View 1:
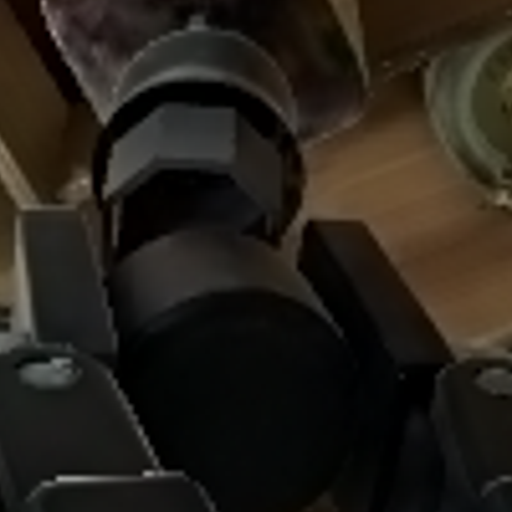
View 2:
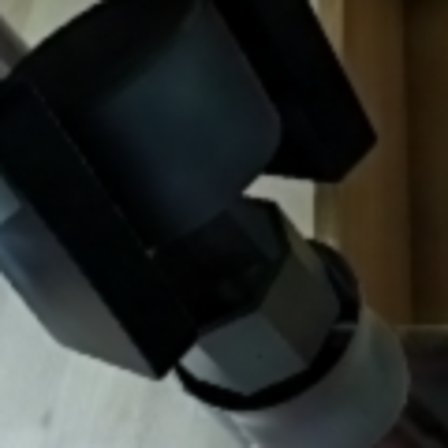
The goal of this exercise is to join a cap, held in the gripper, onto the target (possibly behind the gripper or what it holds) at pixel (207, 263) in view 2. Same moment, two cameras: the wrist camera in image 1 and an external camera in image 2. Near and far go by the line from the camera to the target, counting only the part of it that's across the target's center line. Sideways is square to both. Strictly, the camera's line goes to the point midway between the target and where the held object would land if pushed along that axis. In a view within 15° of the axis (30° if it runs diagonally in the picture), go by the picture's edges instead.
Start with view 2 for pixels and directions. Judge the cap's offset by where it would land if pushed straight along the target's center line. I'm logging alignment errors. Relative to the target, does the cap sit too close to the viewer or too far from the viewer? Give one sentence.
It sits too close to the viewer.

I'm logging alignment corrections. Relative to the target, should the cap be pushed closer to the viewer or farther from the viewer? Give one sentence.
It should be pushed farther from the viewer.

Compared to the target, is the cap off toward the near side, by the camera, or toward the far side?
Toward the near side, 2.2 mm.

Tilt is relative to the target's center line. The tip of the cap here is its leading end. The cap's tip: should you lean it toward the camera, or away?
away

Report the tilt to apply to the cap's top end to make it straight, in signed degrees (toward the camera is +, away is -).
+15°

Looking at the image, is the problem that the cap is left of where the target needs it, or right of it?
It's right of it.
